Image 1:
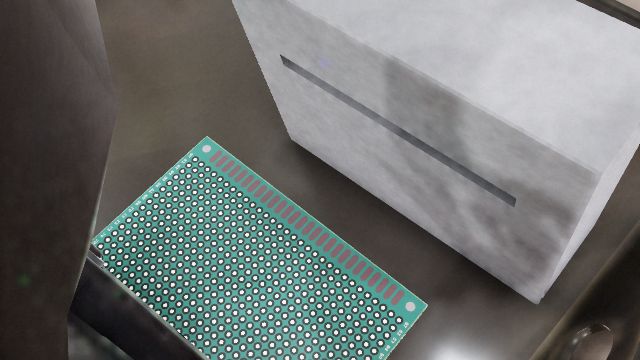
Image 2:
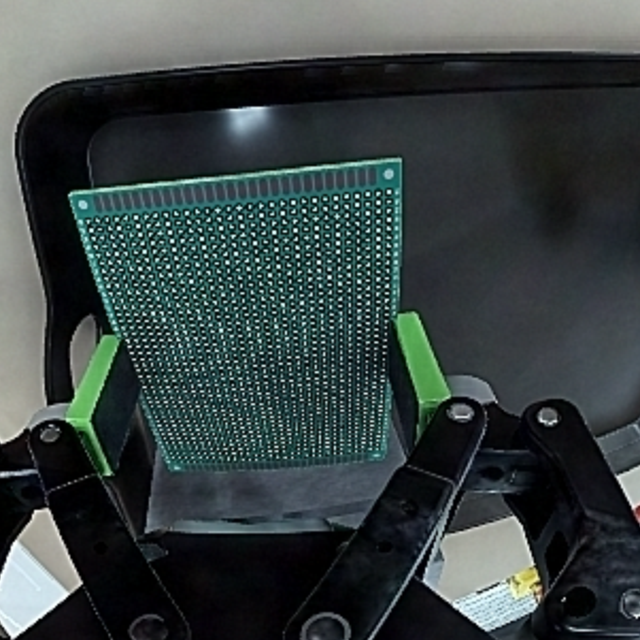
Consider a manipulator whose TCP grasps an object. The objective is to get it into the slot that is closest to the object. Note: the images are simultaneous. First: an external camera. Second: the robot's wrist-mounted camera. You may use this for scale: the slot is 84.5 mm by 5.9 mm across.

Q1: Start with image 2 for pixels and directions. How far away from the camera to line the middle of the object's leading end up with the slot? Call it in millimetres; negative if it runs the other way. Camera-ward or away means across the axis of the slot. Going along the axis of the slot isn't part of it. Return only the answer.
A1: 0.3
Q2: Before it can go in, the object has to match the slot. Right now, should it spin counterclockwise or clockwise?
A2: counterclockwise
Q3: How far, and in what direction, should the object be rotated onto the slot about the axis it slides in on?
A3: 5 degrees counterclockwise
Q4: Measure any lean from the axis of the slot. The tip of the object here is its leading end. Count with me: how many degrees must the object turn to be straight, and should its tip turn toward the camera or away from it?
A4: 8 degrees, toward the camera.
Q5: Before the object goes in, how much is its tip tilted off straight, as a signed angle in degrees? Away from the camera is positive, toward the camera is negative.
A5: +8°
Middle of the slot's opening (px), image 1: (388, 124)
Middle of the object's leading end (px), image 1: (309, 215)
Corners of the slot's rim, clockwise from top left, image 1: (279, 53), (516, 198), (514, 207), (283, 64)
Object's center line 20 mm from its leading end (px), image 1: (260, 267)
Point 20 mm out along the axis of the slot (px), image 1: (344, 175)
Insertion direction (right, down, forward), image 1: [0.63, -0.74, 0.24]
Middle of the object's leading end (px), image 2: (276, 468)
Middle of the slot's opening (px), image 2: (283, 518)
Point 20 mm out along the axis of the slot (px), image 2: (279, 491)
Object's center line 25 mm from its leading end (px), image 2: (270, 430)
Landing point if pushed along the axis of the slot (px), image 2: (283, 519)
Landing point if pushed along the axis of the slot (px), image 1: (387, 124)
